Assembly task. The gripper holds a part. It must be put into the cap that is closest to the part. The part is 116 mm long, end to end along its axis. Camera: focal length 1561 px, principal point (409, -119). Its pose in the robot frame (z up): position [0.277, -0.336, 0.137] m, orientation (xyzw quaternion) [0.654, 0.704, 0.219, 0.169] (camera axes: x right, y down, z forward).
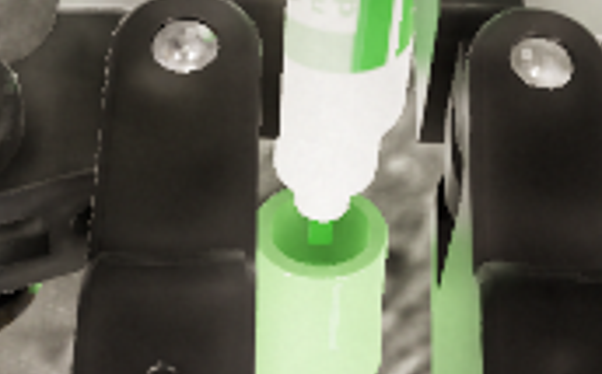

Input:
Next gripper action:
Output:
Tilt the part's tail end 5° away from the camera, pivoting on its leading end. Shift the part 2.5 mm away from the camera. Then push it straight in.
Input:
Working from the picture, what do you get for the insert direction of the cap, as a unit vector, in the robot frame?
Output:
[1.00, 0.00, 0.01]
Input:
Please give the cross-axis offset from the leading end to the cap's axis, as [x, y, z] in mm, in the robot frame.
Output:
[0.0, 0.2, -2.5]
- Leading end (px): (319, 234)
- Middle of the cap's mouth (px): (320, 229)
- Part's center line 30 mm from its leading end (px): (335, 56)
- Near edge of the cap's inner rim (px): (317, 266)
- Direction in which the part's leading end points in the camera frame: [-0.10, 0.80, 0.59]
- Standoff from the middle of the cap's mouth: 1.5 mm
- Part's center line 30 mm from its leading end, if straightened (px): (334, 41)
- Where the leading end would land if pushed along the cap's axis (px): (318, 243)
